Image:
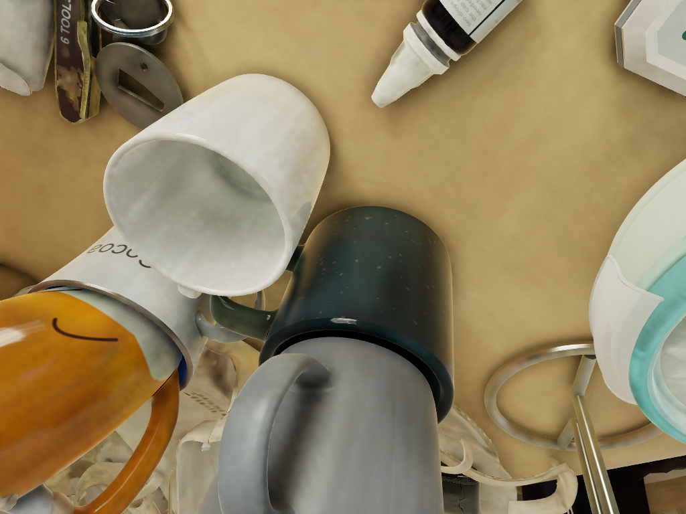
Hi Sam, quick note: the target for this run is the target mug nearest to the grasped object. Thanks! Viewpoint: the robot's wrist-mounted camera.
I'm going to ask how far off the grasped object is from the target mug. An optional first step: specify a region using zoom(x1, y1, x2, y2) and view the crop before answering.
zoom(170, 184, 500, 514)
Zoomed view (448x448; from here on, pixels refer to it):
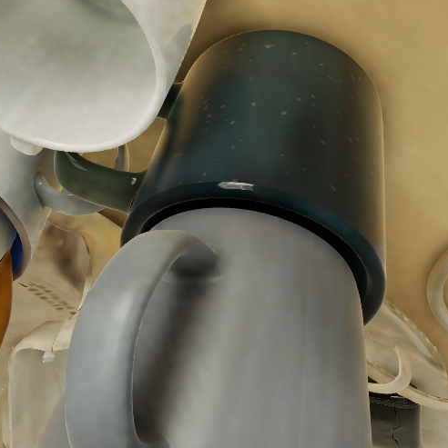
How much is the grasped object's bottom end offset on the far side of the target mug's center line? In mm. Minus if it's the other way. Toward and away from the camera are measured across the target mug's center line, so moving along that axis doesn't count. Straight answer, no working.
-5.5
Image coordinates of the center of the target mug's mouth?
(246, 281)
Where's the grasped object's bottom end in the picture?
(244, 278)
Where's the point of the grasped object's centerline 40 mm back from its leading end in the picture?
(220, 399)
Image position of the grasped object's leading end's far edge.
(234, 332)
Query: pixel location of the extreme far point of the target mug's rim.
(234, 339)
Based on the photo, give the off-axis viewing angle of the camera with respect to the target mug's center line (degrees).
58°
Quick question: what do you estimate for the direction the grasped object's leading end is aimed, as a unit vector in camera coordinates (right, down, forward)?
[0.19, -0.62, 0.76]
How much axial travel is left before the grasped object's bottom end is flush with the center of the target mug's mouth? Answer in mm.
2.7 mm
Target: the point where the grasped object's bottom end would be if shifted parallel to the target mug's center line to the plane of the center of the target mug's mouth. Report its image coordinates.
(246, 271)
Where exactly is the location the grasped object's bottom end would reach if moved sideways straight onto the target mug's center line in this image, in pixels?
(245, 287)
